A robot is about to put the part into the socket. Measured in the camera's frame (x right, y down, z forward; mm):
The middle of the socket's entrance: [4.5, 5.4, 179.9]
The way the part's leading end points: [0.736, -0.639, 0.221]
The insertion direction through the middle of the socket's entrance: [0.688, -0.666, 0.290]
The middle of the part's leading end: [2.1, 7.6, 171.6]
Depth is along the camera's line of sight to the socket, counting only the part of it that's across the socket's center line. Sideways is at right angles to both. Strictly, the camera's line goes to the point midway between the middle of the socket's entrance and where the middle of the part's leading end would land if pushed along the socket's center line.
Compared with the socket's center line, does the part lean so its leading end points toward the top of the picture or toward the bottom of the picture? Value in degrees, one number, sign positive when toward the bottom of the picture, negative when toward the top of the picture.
3

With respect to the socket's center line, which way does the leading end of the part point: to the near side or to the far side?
near side

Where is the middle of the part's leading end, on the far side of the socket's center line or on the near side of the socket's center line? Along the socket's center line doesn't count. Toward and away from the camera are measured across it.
near side
